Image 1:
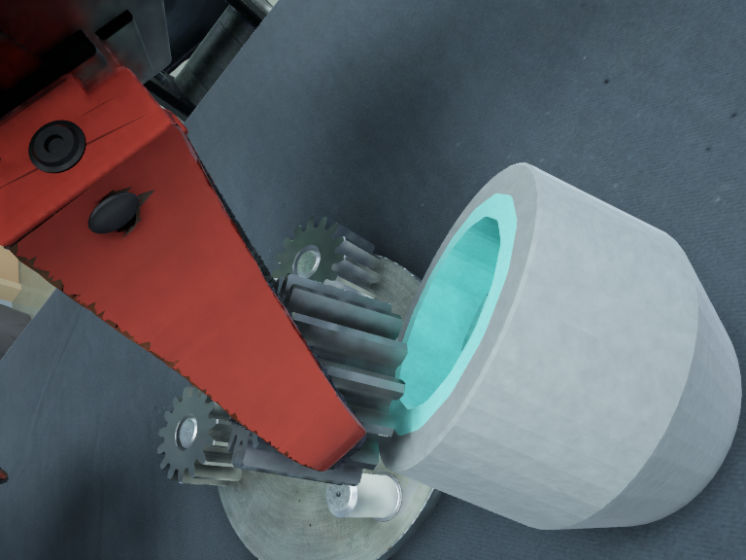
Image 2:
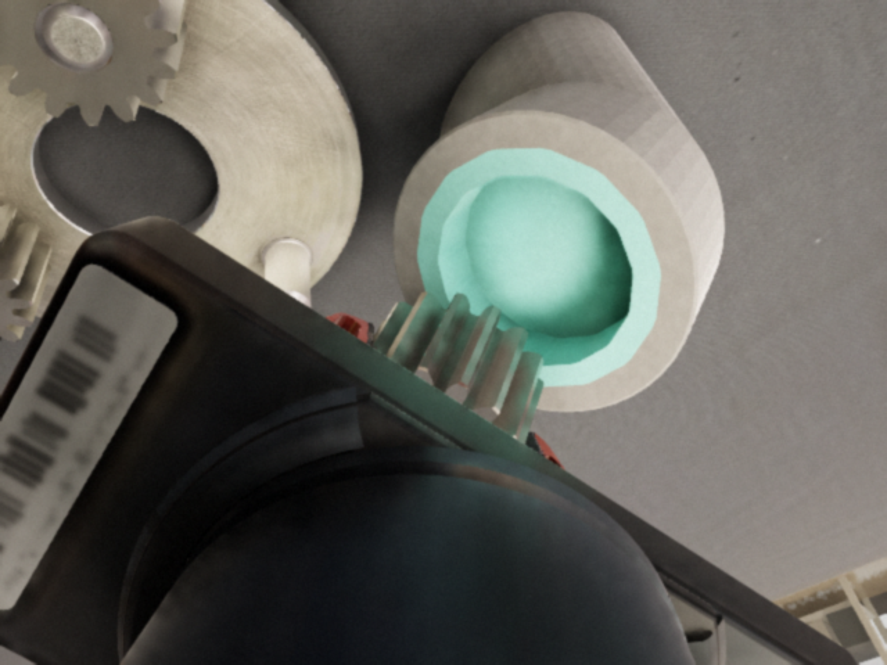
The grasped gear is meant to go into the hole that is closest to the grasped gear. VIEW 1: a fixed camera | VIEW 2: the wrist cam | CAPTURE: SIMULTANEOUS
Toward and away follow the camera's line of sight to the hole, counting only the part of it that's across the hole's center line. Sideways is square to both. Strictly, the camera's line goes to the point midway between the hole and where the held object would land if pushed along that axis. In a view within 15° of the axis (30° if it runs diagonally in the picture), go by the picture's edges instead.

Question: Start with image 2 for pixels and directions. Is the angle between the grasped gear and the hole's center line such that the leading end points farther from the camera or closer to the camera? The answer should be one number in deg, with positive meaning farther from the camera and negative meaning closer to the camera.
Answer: -5.3

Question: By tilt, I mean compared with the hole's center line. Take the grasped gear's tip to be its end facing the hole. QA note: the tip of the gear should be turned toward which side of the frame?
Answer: Right

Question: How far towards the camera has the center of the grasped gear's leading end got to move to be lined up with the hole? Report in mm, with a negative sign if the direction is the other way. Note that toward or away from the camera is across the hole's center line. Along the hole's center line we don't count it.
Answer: +25

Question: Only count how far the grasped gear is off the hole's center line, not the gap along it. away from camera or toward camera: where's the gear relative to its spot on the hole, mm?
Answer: away from camera, 25 mm
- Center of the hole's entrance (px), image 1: (444, 310)
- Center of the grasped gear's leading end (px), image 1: (363, 391)
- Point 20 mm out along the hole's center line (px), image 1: (367, 275)
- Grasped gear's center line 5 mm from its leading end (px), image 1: (343, 386)
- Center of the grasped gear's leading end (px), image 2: (460, 358)
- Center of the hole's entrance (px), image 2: (529, 276)
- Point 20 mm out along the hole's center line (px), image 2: (494, 312)
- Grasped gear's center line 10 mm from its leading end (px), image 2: (447, 387)
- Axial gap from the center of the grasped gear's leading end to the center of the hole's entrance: 10 mm
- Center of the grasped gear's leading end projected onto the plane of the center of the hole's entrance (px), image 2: (477, 340)
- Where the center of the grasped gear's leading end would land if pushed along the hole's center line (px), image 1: (400, 406)

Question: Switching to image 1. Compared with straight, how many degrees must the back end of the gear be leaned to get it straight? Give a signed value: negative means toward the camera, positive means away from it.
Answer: +12.5°
